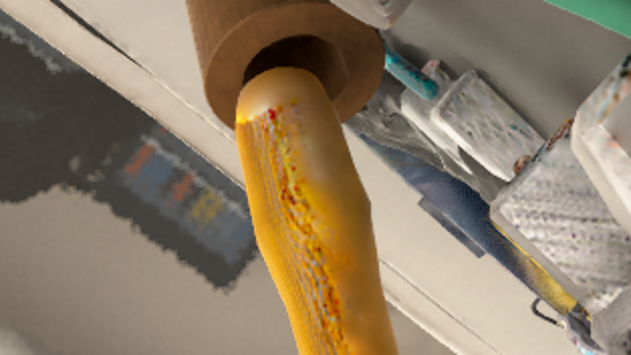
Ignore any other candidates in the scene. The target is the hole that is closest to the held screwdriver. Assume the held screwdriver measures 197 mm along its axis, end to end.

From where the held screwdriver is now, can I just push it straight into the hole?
Not yet. Swing the held screwdriver's tail end 2 degrees to the near side, pivoting on its leading end. Move the held screwdriver 4.3 mm right. Then guide it straight in.
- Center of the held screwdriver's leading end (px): [277, 88]
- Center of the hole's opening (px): [296, 78]
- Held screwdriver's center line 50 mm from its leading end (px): [332, 295]
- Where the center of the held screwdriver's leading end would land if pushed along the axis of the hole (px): [276, 82]
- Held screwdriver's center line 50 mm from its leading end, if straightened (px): [332, 290]
